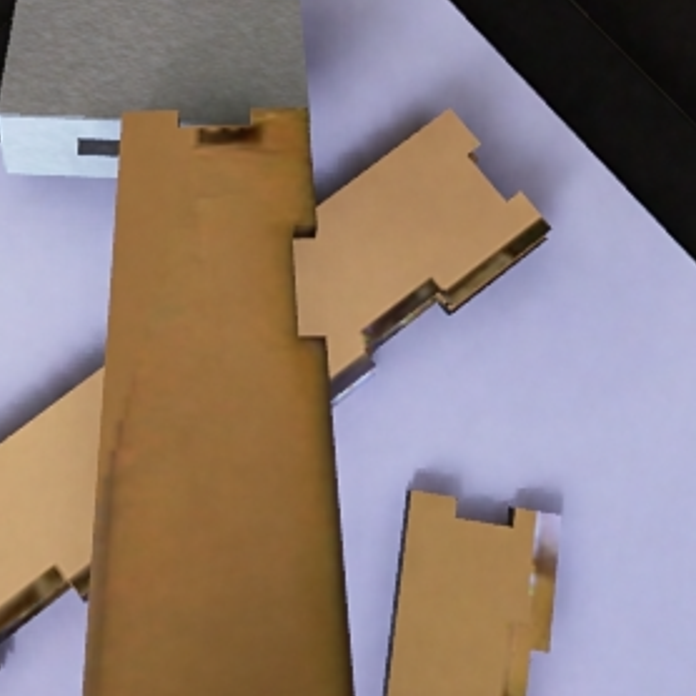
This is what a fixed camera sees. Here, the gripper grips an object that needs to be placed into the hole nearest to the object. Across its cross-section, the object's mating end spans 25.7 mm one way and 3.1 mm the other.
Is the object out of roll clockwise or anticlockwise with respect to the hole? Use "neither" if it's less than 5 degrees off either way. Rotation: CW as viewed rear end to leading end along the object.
anticlockwise
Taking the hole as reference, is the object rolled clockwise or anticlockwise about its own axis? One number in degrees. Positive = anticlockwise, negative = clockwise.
+6
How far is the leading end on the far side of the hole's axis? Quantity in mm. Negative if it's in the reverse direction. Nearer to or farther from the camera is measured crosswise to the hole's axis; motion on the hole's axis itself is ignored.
-9.9
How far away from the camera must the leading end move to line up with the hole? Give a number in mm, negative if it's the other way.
+9.9
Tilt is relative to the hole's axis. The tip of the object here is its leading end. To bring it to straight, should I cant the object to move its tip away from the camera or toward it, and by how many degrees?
Tip away from the camera, 2°
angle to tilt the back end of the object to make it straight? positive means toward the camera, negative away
+2°
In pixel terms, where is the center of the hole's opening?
[165, 150]
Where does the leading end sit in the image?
[214, 116]
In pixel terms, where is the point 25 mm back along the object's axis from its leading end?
[214, 265]
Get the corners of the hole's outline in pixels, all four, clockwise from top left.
[77, 137], [255, 145], [252, 162], [77, 155]
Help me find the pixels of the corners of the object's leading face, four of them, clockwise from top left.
[121, 112], [308, 105], [306, 121], [124, 126]
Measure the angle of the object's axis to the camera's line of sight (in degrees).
47 degrees
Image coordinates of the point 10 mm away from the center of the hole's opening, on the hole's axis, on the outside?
[164, 201]
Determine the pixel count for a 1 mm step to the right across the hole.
6.7
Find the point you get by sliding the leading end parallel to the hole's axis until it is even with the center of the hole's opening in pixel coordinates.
[214, 103]
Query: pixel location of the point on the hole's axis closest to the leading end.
[165, 163]
